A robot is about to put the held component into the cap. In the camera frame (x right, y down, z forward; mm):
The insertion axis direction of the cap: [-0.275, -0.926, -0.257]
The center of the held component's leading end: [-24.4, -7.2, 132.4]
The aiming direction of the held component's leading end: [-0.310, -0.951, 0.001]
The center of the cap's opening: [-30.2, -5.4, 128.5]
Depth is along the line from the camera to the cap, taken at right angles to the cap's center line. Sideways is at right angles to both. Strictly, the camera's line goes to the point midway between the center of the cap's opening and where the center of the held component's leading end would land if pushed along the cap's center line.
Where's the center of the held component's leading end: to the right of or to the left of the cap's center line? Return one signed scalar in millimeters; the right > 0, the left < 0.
6.7
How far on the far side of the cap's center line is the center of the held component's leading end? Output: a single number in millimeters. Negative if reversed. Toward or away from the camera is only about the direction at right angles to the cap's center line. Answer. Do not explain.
2.6
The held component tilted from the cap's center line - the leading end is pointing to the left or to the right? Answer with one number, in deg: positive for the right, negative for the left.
1
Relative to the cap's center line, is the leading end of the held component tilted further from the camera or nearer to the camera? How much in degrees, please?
further, 15 degrees
